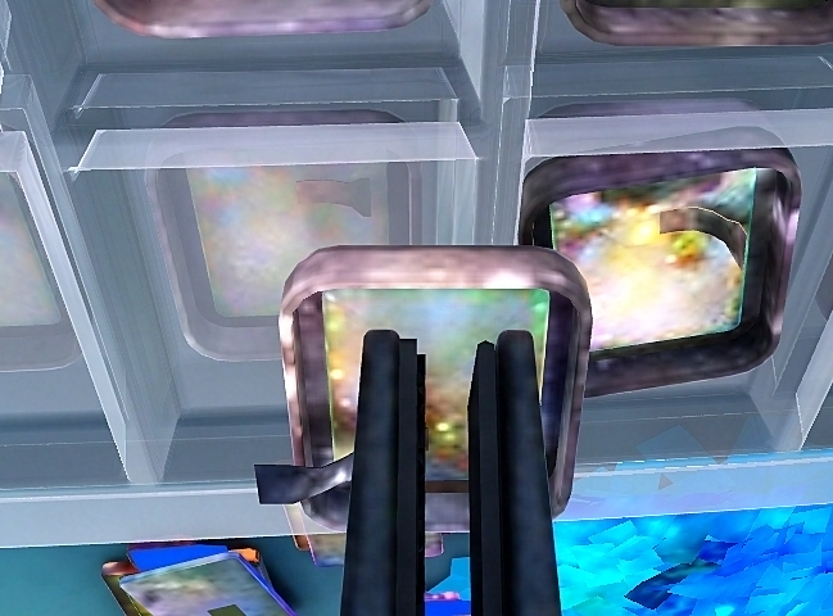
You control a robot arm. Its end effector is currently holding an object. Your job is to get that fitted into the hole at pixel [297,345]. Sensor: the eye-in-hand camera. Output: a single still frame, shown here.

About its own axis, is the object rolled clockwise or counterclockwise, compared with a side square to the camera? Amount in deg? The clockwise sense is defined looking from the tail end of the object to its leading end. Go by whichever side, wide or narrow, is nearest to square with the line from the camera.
clockwise, 1°
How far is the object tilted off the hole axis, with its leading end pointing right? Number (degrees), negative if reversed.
3
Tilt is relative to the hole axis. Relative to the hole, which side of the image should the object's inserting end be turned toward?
Left
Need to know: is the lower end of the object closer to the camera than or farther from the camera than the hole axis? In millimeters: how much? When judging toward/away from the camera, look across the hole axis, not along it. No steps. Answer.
farther, 0.1 mm
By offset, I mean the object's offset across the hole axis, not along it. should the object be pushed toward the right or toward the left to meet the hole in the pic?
toward the left
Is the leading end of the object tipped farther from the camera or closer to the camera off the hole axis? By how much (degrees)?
farther, 9°
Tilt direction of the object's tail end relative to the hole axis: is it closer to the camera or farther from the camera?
closer
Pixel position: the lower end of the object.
(435, 375)
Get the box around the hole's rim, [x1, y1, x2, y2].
[62, 159, 481, 484]
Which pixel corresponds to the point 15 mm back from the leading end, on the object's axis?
(436, 450)
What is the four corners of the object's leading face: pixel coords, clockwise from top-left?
(283, 239), (588, 240), (559, 486), (307, 488)
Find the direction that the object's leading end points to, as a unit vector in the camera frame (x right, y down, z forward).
[-0.04, -0.60, 0.80]
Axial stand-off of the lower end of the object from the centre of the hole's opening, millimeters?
6.4 mm
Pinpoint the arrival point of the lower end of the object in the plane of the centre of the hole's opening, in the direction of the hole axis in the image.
(432, 341)
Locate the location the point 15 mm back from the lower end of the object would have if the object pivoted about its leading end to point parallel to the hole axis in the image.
(443, 462)
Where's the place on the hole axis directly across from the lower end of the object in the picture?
(295, 379)
